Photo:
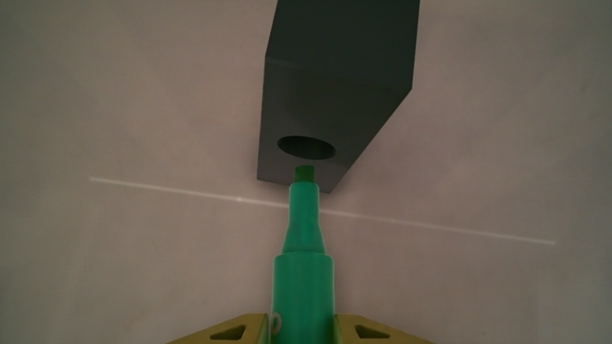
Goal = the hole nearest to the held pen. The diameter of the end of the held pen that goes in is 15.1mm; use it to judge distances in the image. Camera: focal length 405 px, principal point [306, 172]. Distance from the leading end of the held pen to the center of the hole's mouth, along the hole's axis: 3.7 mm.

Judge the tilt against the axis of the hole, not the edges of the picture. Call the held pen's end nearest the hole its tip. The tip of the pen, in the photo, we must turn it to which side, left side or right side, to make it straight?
right
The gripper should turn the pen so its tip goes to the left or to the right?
So the tip goes to the right.
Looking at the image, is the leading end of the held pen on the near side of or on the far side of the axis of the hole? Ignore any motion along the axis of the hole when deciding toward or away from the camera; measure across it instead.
far side
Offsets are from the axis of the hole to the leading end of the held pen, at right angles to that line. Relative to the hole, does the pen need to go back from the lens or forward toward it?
Forward toward the lens, 3.3 mm.
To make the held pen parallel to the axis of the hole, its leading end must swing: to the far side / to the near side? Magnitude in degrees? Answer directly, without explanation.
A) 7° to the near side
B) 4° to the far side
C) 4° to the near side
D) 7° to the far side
A
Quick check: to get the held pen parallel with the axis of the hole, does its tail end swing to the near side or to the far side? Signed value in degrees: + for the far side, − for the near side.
7
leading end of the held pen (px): [304, 165]
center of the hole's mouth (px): [306, 148]
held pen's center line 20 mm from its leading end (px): [304, 235]
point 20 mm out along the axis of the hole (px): [294, 219]
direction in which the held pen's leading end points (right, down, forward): [0.01, -0.90, 0.43]
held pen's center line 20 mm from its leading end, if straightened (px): [292, 236]
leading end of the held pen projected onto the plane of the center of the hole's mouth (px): [306, 153]
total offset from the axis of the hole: 3.3 mm
